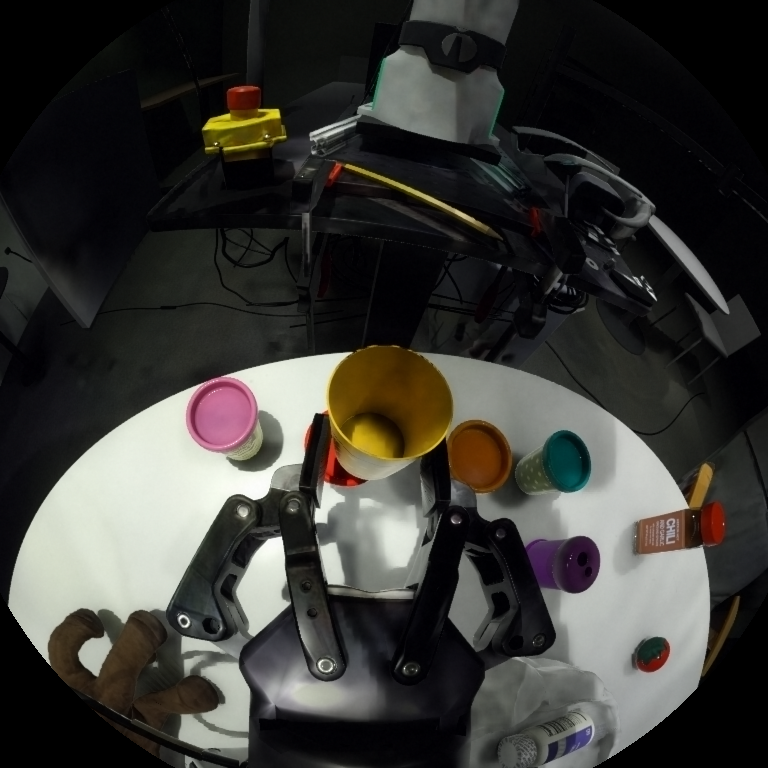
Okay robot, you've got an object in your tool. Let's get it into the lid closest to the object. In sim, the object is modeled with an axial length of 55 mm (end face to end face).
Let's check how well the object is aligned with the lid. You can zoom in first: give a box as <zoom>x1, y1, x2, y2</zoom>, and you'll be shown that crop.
<zoom>240, 360, 450, 570</zoom>
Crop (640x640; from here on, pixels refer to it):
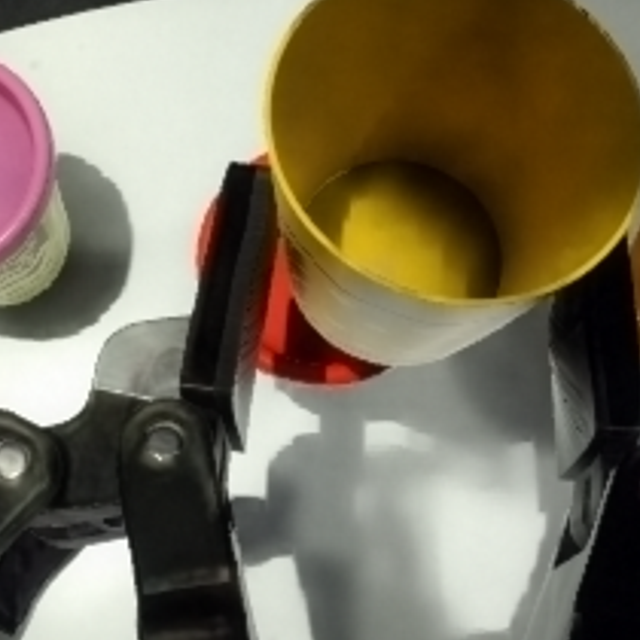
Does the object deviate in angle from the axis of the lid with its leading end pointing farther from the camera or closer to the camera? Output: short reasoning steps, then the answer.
If it were straight, the object would be seen about 17° from end-on
It's seen about 20° from end-on
Its rear end leans 20 - 17 = 3° farther from the camera, so its leading end points closer to the camera
=> closer
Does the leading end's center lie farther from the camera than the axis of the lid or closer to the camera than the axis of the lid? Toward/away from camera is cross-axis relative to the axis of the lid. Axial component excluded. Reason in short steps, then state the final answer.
Leading end at (396, 260), lid at (325, 257)
Gap along the axis ≈ 26.3 mm
Pushed straight in, it lands at (379, 296)
Its miss has a component of 21.0 px closer to the camera
Scale that way ≈ 4.86 px/mm
Offset = 21.0 / 4.86 = 4.3 mm
=> closer
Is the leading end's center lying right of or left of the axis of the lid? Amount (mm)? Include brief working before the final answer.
Leading end at (396, 260), lid at (325, 257)
Gap along the axis ≈ 26.3 mm
Pushed straight in, it lands at (379, 296)
Its miss has a component of 63.8 px right
Scale that way ≈ 5.08 px/mm
Offset = 63.8 / 5.08 = 12.6 mm
=> 12.6 mm right
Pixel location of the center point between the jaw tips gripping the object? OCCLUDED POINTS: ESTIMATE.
(419, 206)
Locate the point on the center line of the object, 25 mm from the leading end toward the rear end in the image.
(421, 207)
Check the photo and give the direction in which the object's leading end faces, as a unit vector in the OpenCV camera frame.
[-0.19, 0.49, 0.85]
